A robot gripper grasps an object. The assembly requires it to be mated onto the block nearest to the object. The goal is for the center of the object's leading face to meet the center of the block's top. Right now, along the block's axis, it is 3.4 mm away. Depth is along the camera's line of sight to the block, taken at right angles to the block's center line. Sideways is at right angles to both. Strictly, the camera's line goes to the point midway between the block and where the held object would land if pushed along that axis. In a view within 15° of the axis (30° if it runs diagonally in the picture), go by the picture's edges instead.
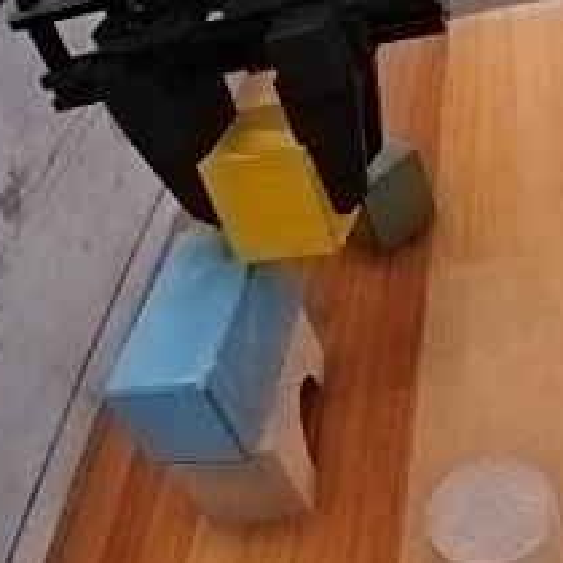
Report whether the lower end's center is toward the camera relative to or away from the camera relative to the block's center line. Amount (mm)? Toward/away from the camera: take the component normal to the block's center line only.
1.3 mm away

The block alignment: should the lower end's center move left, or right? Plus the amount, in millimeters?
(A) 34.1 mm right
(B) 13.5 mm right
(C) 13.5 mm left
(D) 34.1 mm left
D

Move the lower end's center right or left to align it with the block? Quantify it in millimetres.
34.1 mm left

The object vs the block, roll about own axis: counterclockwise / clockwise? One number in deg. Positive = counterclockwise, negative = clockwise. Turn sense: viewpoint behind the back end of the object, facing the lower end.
-0.4
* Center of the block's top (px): (189, 300)
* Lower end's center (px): (303, 228)
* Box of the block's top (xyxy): [98, 217, 271, 392]
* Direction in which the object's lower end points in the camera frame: [0.28, 0.77, 0.58]
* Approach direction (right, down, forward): [0.30, 0.70, 0.64]
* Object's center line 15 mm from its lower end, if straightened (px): (283, 181)
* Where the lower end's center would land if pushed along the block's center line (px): (308, 238)
